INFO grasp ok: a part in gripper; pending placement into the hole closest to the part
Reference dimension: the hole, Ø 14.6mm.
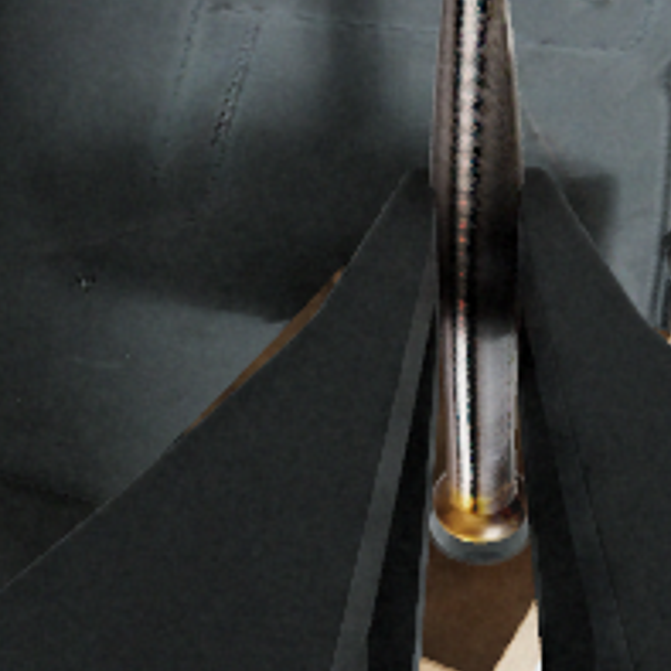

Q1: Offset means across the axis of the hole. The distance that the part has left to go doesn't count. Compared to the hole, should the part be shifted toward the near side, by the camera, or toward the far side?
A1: Toward the far side, 2 mm.
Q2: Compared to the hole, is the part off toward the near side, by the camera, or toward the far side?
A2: Toward the near side, 2 mm.
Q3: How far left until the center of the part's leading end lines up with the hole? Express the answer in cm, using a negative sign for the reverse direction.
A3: 0.0
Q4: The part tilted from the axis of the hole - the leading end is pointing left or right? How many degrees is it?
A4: 0 degrees
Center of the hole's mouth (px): (480, 520)
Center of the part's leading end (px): (482, 508)
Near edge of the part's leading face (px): (482, 547)
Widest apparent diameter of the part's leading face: 98 px
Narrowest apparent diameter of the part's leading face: 75 px
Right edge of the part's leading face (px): (531, 507)
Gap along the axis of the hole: 0.6 cm
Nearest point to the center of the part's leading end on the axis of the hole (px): (480, 500)
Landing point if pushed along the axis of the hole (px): (482, 528)
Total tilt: 1 degree
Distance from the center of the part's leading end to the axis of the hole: 0.2 cm
